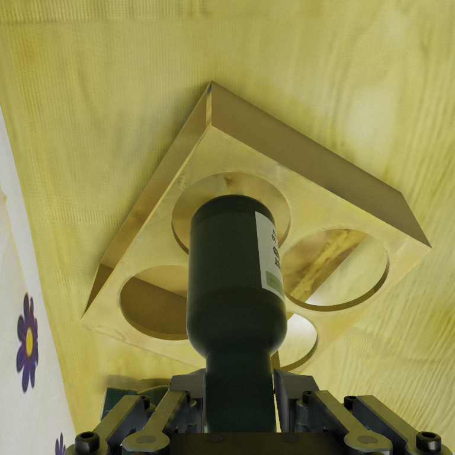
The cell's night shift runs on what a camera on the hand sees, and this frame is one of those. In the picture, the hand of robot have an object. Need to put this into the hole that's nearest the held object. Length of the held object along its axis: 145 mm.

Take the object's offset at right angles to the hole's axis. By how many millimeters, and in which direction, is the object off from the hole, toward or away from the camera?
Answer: 7 mm toward the camera
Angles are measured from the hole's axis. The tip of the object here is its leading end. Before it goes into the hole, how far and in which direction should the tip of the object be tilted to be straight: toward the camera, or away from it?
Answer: 9° away from the camera
